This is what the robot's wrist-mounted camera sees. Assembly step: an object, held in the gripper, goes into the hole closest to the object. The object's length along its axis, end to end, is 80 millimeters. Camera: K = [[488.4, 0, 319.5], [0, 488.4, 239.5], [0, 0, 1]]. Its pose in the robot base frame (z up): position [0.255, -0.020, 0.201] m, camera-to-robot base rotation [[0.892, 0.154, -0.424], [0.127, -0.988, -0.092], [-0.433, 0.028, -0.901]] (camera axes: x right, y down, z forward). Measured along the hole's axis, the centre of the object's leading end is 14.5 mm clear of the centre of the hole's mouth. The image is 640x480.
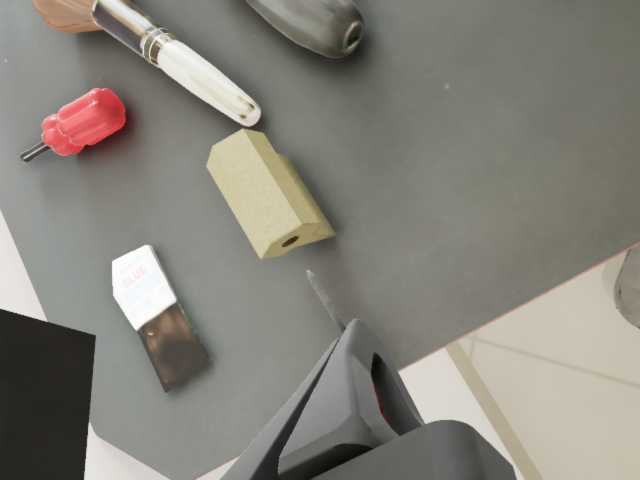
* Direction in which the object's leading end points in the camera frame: [-0.51, -0.83, 0.23]
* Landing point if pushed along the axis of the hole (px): (287, 236)
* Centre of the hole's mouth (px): (290, 241)
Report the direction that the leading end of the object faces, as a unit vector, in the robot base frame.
[-0.68, 0.73, -0.01]
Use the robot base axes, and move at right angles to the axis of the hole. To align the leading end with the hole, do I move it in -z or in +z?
-z
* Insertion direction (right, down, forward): [-0.51, -0.83, 0.22]
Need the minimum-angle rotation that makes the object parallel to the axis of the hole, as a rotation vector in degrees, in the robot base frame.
[0, 0, 0]
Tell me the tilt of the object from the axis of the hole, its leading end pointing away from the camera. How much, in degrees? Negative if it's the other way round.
0
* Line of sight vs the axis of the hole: 76°
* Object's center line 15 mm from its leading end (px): (329, 306)
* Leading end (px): (307, 270)
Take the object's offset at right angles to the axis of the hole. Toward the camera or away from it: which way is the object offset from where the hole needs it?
Toward
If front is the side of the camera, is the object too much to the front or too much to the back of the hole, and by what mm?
Too much to the front, 8.9 mm.
